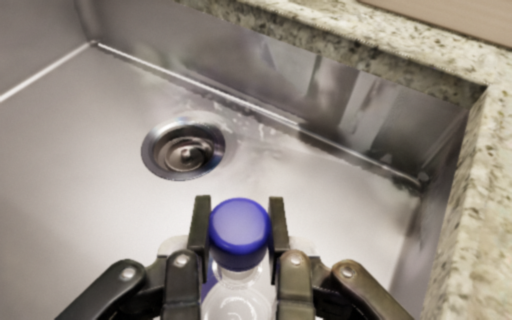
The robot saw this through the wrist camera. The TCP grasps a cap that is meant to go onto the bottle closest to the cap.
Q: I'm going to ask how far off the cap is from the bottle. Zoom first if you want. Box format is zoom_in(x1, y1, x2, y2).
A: zoom_in(160, 200, 280, 320)
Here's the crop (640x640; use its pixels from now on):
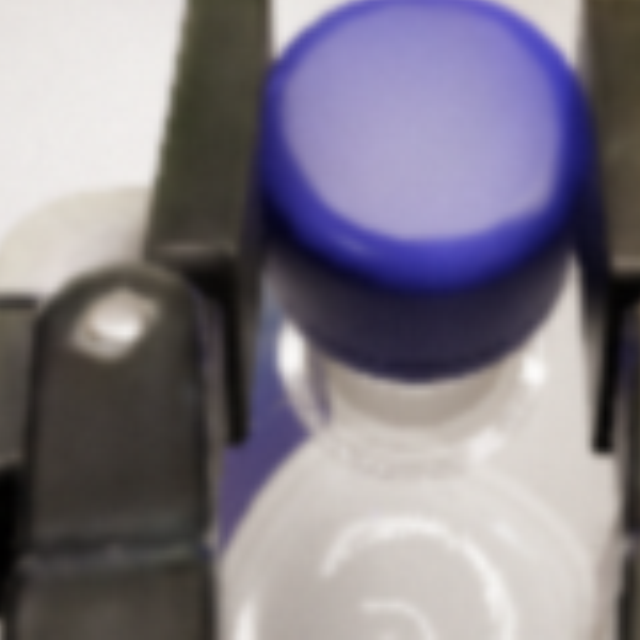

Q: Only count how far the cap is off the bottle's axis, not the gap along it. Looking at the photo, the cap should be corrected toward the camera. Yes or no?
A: No

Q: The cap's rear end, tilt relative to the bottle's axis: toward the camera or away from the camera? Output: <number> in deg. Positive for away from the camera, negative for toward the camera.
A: 3
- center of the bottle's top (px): (417, 271)
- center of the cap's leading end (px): (419, 232)
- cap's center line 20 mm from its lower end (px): (422, 127)
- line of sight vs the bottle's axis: 22°
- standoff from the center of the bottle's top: 17.0 mm
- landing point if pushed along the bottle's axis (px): (417, 299)
